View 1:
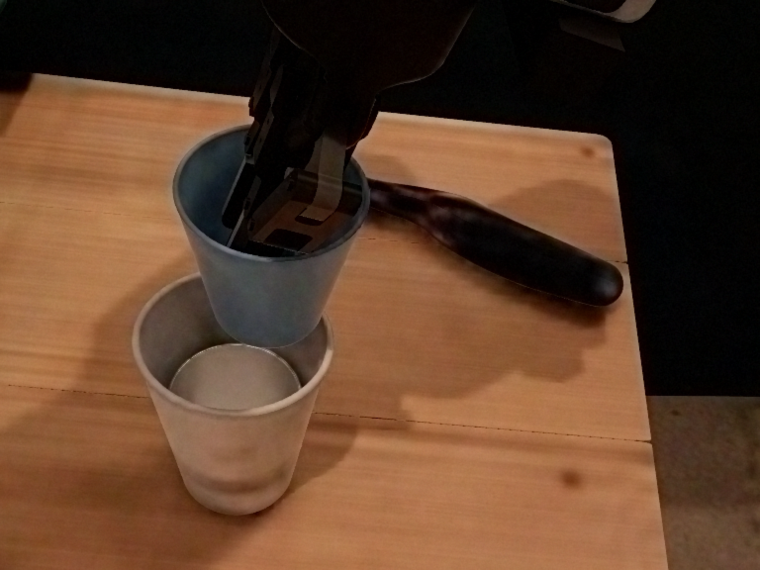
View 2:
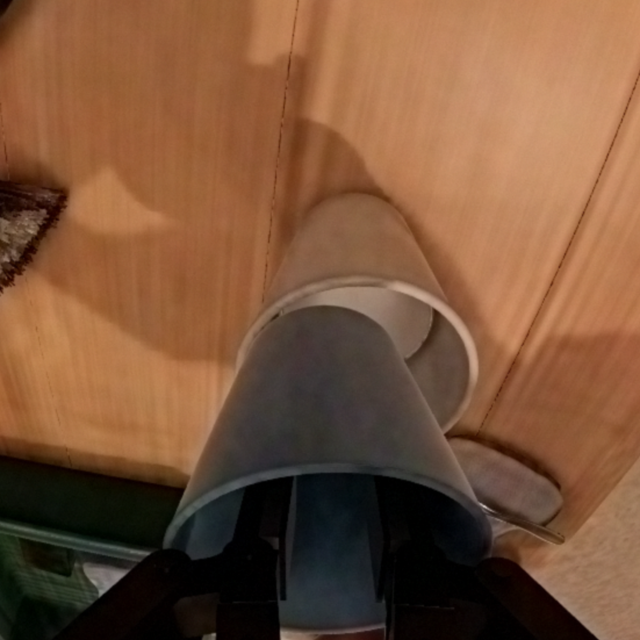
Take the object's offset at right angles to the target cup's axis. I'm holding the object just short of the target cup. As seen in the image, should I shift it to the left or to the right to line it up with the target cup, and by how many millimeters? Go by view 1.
To the left, 16 mm

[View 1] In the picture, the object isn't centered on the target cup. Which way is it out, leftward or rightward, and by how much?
Rightward, 16 mm

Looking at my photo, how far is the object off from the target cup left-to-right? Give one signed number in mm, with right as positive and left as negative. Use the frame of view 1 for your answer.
+16 mm

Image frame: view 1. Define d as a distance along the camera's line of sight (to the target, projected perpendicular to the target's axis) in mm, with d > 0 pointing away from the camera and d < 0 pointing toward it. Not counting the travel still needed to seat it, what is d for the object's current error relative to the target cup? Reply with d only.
13

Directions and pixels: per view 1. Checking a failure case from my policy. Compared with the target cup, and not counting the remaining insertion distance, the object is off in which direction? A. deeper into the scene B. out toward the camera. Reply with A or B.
A

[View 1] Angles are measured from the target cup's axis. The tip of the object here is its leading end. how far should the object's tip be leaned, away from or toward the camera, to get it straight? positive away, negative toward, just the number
-3°
